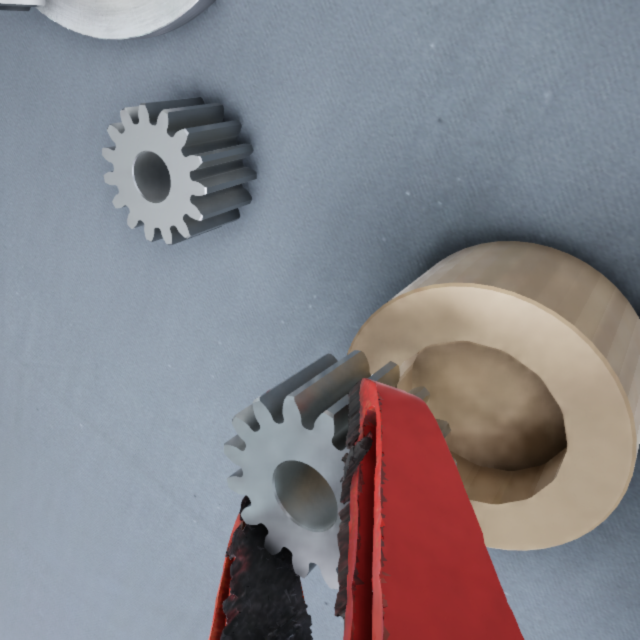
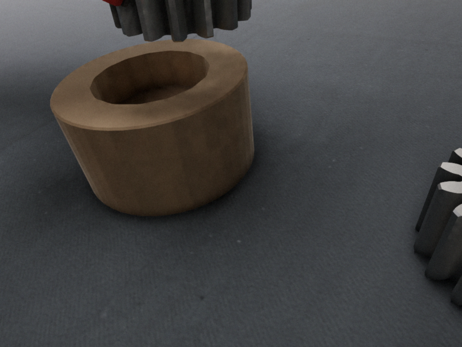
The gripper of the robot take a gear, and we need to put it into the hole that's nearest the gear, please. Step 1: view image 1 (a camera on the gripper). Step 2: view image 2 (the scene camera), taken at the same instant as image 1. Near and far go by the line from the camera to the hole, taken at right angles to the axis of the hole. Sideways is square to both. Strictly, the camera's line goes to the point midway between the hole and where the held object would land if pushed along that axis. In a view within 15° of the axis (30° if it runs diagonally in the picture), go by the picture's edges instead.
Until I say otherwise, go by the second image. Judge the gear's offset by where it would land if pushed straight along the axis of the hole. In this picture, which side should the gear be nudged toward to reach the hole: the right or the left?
It should be nudged toward the left.

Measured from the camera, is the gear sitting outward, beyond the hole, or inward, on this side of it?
Inward

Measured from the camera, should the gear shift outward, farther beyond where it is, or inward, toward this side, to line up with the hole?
Outward

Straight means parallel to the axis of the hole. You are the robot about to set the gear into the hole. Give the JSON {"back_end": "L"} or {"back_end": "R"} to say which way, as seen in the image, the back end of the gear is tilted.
{"back_end": "R"}

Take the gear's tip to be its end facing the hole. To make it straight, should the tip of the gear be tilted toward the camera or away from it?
The tip should be tilted 2.8° toward the camera.
